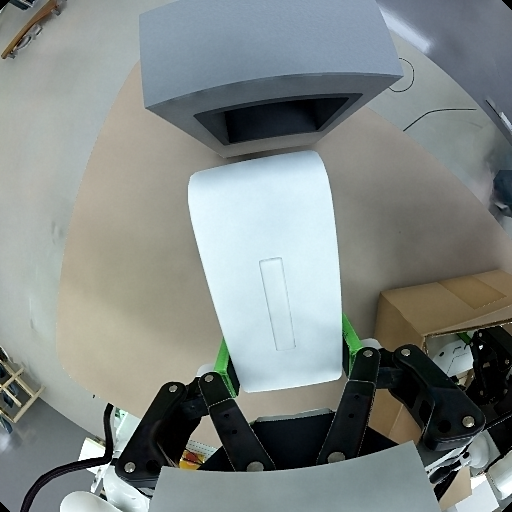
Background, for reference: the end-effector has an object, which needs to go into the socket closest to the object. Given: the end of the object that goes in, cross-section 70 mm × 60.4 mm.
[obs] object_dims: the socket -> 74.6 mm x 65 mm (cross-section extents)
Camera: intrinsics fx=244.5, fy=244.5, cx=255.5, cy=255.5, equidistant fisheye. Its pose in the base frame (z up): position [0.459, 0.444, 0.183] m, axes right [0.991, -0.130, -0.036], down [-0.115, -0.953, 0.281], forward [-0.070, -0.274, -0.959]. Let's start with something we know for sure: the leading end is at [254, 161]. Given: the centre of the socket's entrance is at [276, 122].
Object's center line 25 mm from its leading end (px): [262, 206]
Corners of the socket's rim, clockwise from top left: [206, 115], [351, 97], [317, 130], [229, 143]
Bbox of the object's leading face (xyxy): [188, 147, 316, 174]
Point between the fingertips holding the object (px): [285, 332]
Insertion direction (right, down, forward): [-0.17, -0.95, -0.27]
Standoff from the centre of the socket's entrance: 0.0219 m
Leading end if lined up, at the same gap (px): [282, 158]
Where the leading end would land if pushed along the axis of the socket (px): [247, 123]
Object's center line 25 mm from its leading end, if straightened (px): [261, 206]

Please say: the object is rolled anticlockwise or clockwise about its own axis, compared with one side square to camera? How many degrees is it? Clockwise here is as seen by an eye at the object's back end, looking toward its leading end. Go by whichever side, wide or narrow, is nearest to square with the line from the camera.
2° anticlockwise

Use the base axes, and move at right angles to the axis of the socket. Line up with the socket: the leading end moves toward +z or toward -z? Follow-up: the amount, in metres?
Can't tell exactly from this view: somewhere between 0.0150 m -z and 0.0040 m -z. I'd look again from closer, or from another side.

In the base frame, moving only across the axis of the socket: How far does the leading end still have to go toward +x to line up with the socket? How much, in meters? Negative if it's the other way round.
0.0163

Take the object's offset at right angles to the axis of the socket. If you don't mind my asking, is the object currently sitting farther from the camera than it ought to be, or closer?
closer

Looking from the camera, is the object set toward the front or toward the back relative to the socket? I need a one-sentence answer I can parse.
It is set toward the front.

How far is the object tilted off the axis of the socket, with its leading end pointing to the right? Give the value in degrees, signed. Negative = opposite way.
-1

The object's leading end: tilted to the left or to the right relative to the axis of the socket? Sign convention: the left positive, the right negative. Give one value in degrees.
1

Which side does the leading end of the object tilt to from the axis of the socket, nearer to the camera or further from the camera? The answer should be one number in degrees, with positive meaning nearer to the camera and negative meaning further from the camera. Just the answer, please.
1

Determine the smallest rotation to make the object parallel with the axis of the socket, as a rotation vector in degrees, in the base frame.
[-1, 0, -1]

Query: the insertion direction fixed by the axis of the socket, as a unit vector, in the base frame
[-0.04, 1.00, 0.00]
